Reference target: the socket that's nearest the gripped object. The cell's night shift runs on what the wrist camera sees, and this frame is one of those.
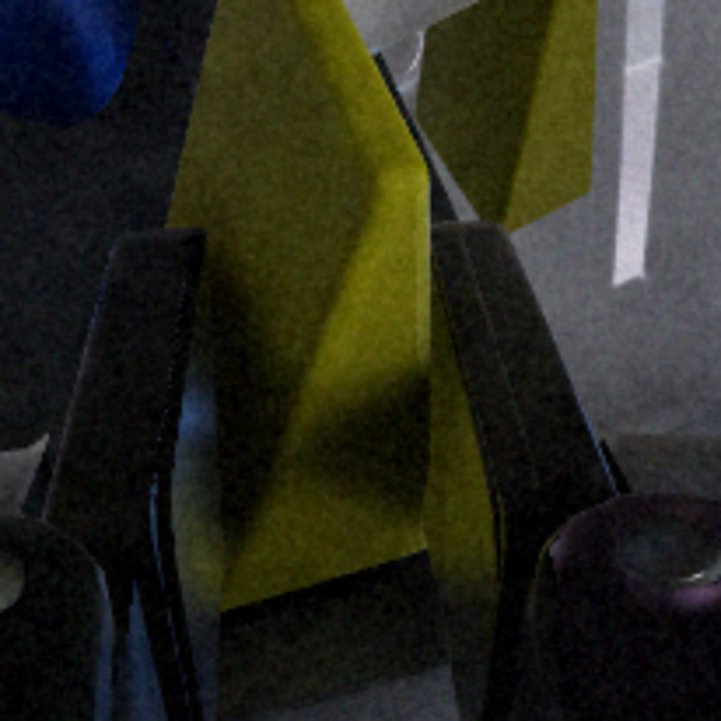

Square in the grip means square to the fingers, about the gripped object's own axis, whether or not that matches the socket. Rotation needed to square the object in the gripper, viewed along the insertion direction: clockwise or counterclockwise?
Clockwise

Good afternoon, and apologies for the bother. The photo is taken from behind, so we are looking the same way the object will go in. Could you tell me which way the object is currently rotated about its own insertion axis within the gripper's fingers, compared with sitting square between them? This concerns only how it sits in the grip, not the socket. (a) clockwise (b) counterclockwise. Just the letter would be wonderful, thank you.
b

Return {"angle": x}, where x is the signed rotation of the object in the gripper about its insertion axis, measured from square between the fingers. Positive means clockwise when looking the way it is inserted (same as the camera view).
{"angle": -13}

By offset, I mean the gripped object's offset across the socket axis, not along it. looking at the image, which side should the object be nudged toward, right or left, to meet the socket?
left

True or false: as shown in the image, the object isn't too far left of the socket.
True

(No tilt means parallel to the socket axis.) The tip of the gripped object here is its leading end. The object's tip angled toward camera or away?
toward

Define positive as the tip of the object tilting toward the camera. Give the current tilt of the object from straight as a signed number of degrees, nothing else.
2
